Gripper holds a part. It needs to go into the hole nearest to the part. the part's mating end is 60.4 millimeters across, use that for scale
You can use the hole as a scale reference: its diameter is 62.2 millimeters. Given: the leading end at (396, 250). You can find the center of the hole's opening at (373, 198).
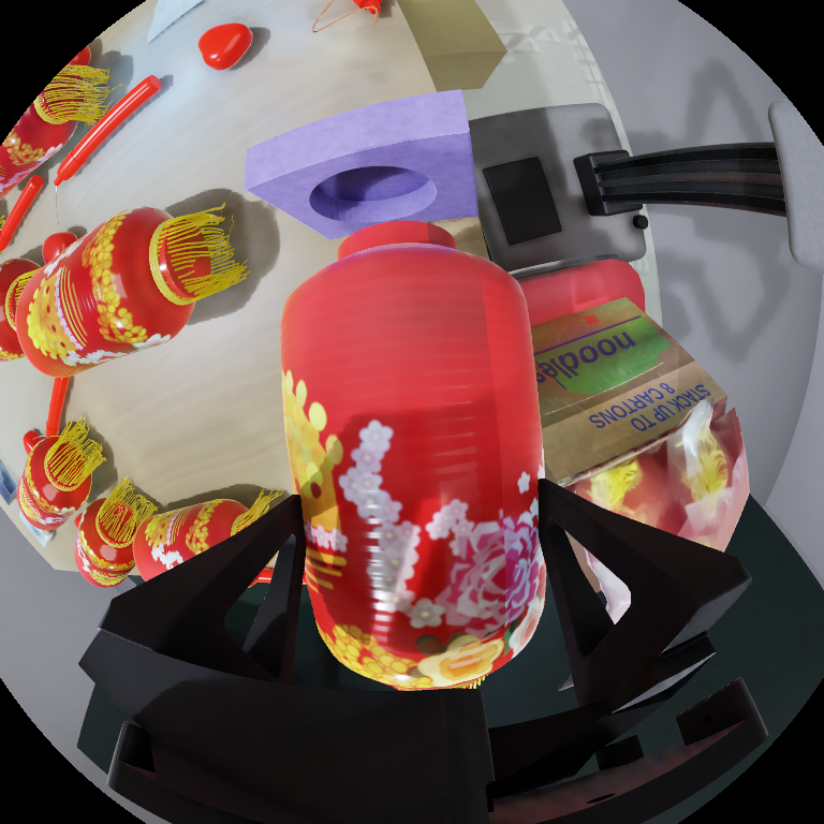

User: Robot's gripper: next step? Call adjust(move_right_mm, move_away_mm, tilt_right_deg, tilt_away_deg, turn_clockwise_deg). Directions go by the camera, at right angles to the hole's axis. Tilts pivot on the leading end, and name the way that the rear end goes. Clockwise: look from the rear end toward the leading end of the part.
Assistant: adjust(-9.5, -0.3, -1, 10, 0)
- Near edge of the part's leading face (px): (396, 219)
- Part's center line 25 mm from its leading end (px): (401, 298)
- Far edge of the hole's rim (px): (376, 222)
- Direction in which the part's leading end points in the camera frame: [-0.09, -1.00, 0.01]
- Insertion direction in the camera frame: [-0.08, -0.98, -0.16]
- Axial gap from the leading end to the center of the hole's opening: 29 mm
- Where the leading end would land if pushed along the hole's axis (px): (392, 197)
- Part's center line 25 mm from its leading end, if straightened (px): (400, 301)
